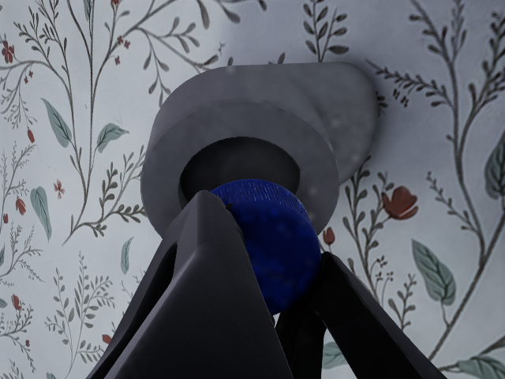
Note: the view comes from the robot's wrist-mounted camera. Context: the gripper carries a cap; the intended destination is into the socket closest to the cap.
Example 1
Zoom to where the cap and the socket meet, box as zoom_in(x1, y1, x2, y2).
zoom_in(130, 90, 350, 310)
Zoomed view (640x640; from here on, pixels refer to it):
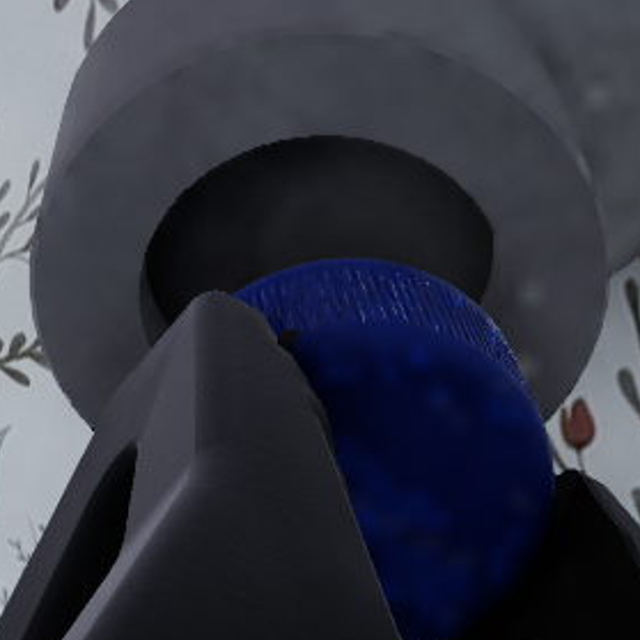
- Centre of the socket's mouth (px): (323, 300)
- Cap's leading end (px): (340, 430)
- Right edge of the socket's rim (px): (505, 286)
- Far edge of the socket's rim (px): (334, 445)
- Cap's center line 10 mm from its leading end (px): (359, 495)
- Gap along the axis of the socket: 14.8 mm
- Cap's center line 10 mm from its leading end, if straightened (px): (346, 511)
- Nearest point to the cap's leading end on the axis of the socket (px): (330, 400)
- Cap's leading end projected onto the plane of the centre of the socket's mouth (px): (332, 329)
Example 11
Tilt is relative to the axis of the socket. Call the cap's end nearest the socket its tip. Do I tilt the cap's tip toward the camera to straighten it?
Yes.
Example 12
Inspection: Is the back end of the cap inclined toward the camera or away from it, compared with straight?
The back end is inclined 7.7° toward the camera.
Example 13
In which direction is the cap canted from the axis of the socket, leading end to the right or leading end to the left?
Left
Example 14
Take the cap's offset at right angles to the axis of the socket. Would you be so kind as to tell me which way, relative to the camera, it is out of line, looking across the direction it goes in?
Away from the camera
